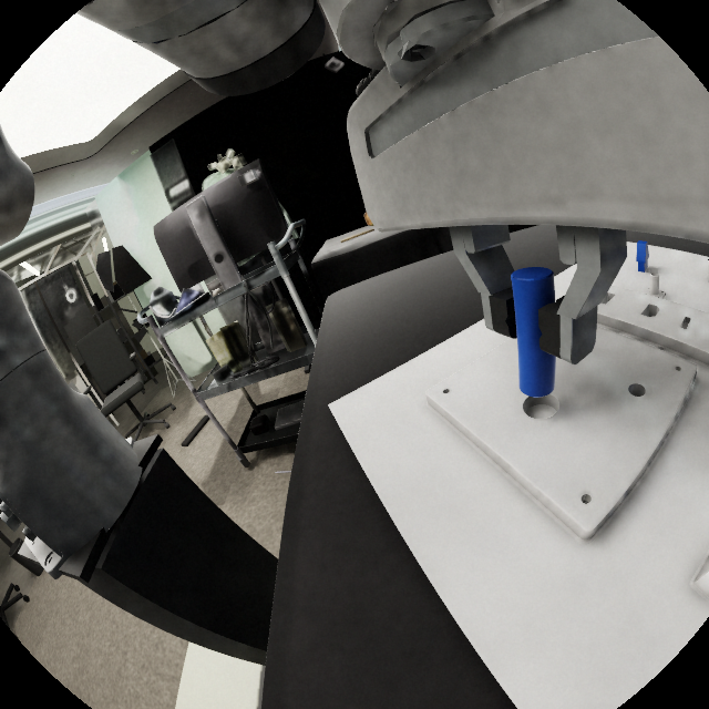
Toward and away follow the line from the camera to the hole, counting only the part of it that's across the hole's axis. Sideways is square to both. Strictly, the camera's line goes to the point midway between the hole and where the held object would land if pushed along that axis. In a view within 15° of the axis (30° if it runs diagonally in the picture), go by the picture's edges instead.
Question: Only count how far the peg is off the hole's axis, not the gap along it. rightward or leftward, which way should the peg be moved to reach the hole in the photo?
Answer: rightward
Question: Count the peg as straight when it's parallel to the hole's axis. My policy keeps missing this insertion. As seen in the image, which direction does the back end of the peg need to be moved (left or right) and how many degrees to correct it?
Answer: Left, 3 degrees
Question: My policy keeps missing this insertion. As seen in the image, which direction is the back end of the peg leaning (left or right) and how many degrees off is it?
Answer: Right, 3 degrees
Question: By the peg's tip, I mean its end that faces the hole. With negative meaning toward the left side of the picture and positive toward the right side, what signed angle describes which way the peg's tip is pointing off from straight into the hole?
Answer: -3°
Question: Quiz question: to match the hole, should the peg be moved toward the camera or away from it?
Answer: Away from it
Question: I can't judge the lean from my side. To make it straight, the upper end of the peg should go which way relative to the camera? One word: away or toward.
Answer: toward
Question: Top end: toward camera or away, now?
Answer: away
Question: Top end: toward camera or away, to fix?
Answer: toward
